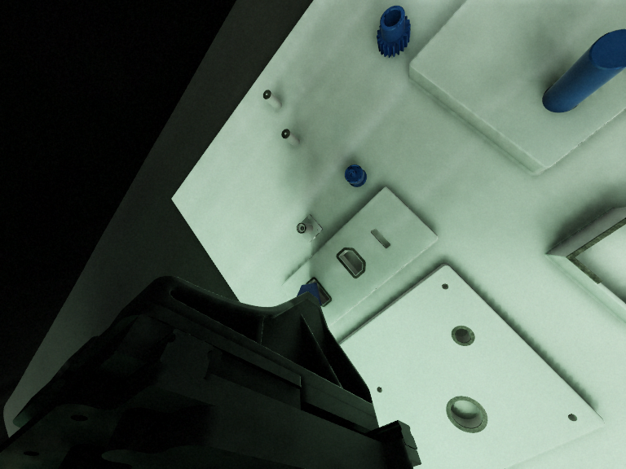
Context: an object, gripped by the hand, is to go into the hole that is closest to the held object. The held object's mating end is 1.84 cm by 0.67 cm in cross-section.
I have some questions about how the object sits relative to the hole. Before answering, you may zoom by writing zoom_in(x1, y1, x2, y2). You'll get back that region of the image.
zoom_in(260, 240, 360, 340)
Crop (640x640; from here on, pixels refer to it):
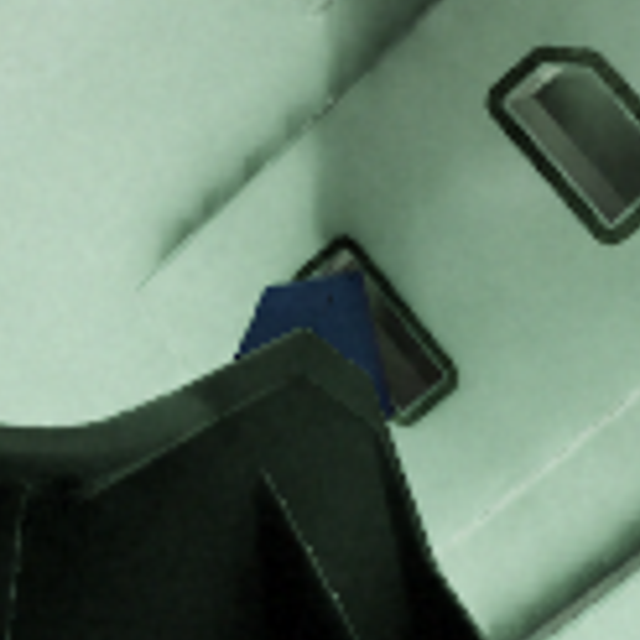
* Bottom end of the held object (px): (353, 344)
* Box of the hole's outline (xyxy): [305, 252, 441, 410]
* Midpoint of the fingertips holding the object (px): (287, 380)
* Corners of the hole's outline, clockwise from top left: (305, 286), (343, 252), (441, 375), (401, 410)
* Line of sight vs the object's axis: 25°
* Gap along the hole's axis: 1.3 mm
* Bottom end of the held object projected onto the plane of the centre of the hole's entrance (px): (356, 342)
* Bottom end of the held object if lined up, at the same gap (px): (368, 332)

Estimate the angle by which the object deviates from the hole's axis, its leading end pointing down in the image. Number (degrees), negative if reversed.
-2

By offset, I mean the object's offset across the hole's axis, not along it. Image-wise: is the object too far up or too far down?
Too far down

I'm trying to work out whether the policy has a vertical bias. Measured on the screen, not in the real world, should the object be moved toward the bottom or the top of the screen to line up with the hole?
Top

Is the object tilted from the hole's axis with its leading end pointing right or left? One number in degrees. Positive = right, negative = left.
-2

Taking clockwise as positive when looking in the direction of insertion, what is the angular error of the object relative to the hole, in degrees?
30°

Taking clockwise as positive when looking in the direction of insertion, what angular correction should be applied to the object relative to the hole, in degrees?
-30°
